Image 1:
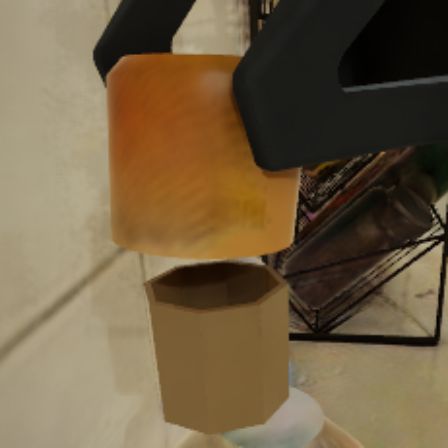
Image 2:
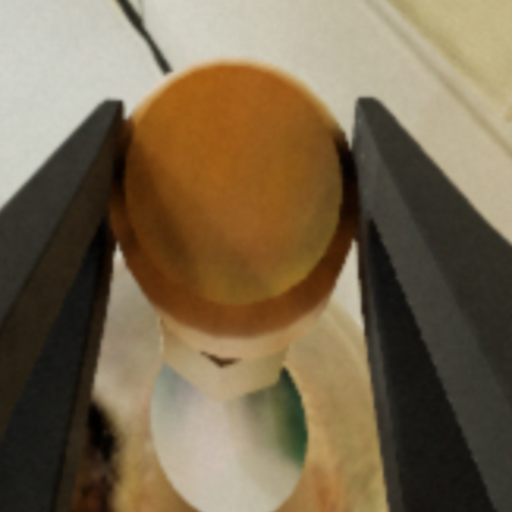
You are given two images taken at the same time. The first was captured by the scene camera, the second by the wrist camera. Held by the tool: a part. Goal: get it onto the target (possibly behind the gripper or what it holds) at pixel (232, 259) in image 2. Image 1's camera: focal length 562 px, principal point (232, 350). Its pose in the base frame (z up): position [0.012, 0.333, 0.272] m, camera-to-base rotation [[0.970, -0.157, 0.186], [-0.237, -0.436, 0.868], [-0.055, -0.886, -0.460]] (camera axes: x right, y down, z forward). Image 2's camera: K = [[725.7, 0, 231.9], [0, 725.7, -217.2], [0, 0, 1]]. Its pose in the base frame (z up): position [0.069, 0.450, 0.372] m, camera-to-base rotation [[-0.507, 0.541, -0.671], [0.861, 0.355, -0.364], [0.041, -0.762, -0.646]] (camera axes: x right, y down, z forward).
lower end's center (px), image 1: (202, 236)
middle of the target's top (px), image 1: (214, 283)
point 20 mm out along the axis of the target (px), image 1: (206, 177)
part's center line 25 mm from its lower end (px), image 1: (203, 85)
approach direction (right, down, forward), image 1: [0.06, 0.89, 0.46]
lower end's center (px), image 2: (237, 226)
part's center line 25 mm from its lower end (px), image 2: (244, 181)
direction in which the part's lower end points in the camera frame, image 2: [-0.03, 0.69, 0.73]
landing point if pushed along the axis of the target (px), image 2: (234, 248)
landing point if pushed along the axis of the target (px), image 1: (206, 286)
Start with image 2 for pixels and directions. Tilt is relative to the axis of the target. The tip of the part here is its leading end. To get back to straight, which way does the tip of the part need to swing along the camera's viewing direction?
Toward the camera
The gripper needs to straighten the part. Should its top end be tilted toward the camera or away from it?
away
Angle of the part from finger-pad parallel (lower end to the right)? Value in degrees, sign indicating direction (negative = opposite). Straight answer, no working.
-1.5
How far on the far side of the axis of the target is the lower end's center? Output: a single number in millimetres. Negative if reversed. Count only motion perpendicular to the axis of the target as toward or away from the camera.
1.7
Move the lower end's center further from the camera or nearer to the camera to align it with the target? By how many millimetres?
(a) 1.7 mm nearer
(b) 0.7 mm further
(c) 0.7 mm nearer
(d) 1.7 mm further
a
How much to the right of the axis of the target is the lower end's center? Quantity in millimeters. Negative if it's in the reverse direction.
0.0
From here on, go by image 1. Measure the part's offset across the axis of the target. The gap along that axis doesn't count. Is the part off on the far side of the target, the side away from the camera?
No
